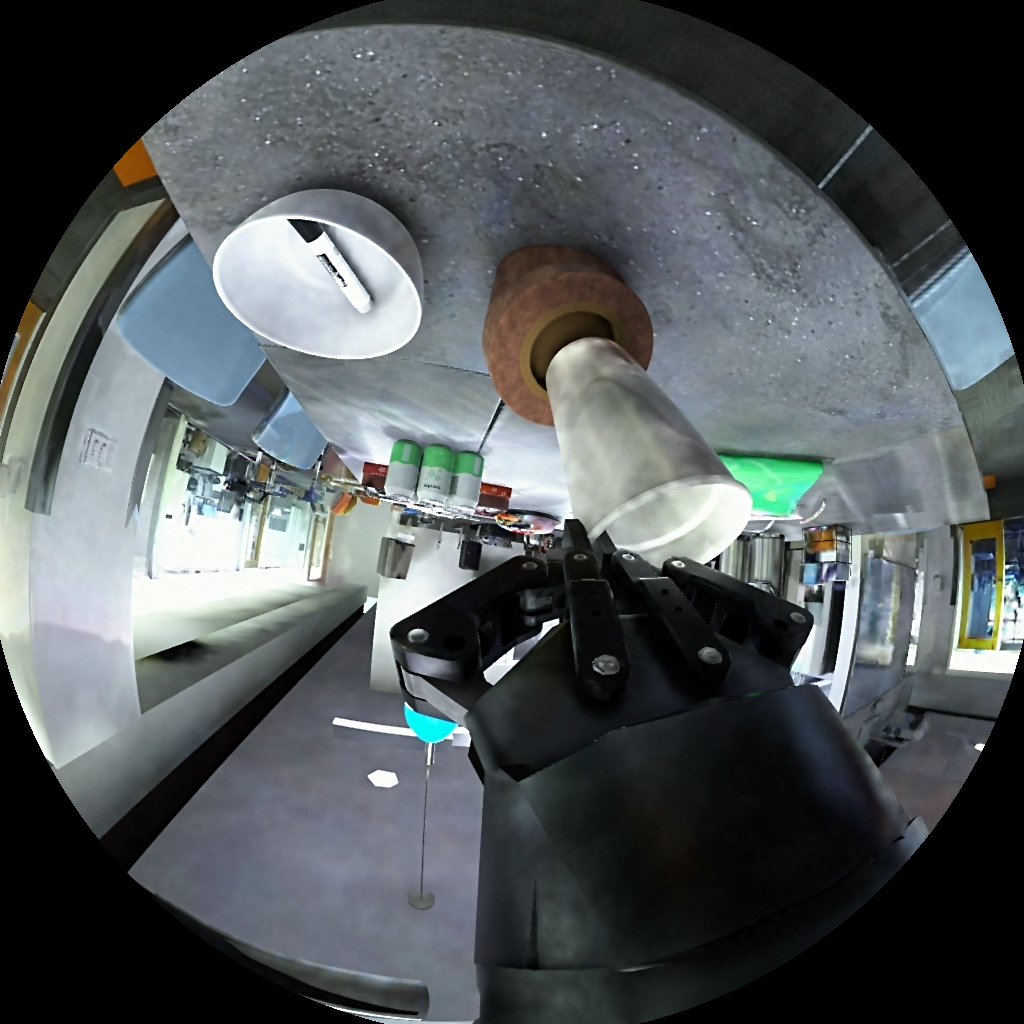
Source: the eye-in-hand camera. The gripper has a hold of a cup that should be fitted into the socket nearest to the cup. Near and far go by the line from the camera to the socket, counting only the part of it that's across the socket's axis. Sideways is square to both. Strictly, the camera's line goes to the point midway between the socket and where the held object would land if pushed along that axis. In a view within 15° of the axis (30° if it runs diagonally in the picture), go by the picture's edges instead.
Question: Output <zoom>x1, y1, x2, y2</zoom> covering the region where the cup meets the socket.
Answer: <zoom>440, 270, 770, 600</zoom>
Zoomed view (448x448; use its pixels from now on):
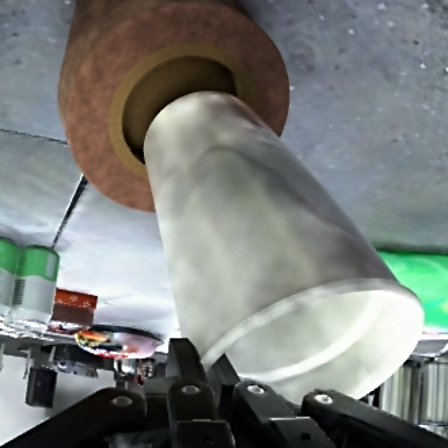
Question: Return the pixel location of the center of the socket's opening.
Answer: (186, 117)
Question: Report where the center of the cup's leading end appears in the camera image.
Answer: (201, 142)
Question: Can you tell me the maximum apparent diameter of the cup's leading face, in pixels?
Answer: 117 px
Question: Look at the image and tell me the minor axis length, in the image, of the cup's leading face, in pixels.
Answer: 96 px
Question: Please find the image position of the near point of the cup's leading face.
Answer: (168, 103)
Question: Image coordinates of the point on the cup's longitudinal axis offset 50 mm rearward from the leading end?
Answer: (231, 198)
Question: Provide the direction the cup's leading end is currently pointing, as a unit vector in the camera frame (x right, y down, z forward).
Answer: [-0.13, -0.79, 0.61]
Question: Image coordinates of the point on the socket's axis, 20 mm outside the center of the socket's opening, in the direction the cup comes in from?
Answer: (200, 133)
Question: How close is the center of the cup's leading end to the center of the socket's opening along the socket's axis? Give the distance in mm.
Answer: 3.4 mm
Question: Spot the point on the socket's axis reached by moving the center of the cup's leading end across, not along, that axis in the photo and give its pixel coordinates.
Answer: (188, 120)
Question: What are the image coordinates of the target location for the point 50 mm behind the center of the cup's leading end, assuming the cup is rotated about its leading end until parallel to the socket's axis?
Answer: (241, 192)
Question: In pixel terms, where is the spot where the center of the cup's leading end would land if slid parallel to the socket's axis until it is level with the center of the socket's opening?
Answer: (199, 139)
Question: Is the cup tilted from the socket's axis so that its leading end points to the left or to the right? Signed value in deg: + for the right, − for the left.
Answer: 6
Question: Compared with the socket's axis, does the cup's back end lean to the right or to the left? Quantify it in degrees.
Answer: Left, 6 degrees
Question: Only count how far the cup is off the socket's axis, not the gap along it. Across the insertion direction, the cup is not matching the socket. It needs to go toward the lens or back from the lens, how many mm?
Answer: Toward the lens, 16.9 mm.
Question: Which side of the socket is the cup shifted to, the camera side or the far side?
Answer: The far side, 16.9 mm.
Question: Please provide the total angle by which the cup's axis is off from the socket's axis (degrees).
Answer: 6 degrees
